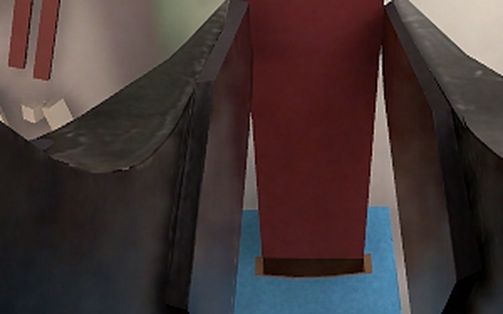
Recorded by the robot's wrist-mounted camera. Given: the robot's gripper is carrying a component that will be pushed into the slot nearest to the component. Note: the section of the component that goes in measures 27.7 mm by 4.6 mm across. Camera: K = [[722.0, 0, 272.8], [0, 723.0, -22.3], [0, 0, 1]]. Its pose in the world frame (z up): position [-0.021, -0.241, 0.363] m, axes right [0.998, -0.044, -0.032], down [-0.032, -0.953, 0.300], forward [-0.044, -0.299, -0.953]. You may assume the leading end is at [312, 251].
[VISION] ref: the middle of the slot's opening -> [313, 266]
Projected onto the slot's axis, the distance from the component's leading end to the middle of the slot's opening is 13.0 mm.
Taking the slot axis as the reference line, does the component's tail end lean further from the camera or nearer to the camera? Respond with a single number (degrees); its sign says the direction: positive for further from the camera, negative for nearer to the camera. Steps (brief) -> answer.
Leading end at [312, 251]
50 mm back along its center line: [311, 124]
If it were straight, that would be at [307, 146]
The difference has a component of 23.6 px further from the camera
At about 3.72 px/mm, that's 23.6 / 3.72 = 6.3 mm
Its tail end leans asin(6.3 / 50) = 7° that way, so its leading end points nearer to the camera
Answer: +7
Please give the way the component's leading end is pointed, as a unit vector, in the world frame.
[-0.01, -0.95, -0.32]
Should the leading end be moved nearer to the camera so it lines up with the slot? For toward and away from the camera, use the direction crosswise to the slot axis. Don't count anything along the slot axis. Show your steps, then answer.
Leading end at [312, 251], slot at [313, 266]
Gap along the axis ≈ 13.0 mm
Pushed straight in, it lands at [313, 273]
Its miss has a component of 7.1 px nearer to the camera
Scale that way ≈ 3.45 px/mm
Offset = 7.1 / 3.45 = 2.1 mm
Answer: no
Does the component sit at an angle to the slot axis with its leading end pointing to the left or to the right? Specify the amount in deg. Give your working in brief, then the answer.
Leading end at [312, 251]
50 mm back along its center line: [311, 124]
If it were straight, that would be at [307, 146]
The difference has a component of 4.7 px to the right
At about 4.41 px/mm, that's 4.7 / 4.41 = 1.1 mm
Its tail end leans asin(1.1 / 50) = 1° that way, so its leading end points to the left
Answer: 1 degree left
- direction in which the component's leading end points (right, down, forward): [0.04, 0.81, 0.59]
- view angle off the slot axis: 25 degrees
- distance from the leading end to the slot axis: 2.1 mm
